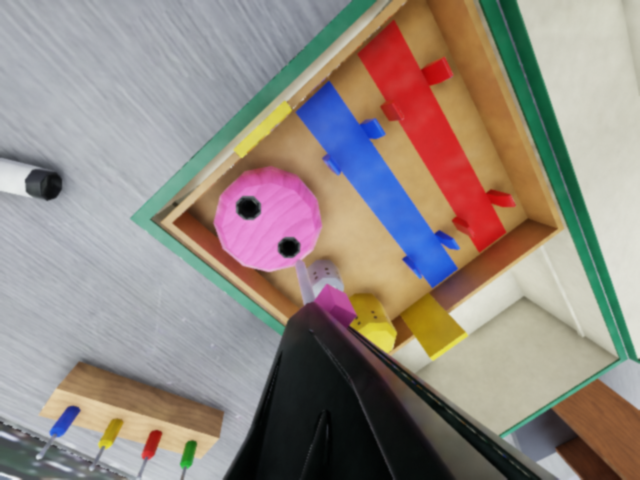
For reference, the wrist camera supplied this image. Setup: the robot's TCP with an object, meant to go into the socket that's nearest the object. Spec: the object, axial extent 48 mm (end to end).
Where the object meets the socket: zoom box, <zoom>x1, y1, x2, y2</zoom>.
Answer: <zoom>240, 210, 340, 310</zoom>
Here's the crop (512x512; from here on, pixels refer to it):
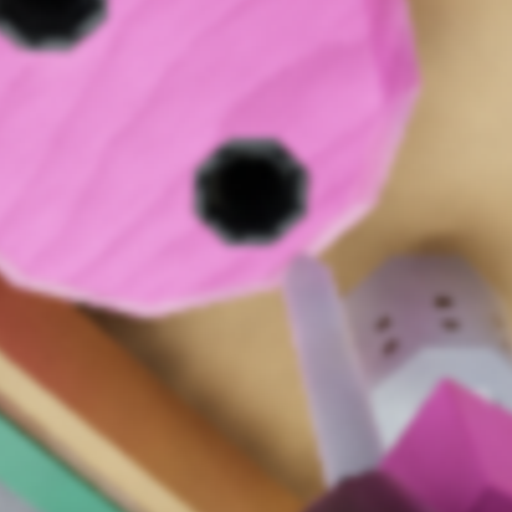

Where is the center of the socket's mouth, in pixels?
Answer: x=251, y=192

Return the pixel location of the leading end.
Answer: x=301, y=260

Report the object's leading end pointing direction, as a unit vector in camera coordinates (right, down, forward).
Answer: [-0.19, -0.35, 0.92]

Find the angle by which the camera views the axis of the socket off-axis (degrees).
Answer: 24

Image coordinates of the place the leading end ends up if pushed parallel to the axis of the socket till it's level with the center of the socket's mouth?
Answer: x=293, y=217

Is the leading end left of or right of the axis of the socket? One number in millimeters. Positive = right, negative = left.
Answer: 3.2

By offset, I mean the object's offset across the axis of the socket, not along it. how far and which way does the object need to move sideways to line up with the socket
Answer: 3.2 mm left

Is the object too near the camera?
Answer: No
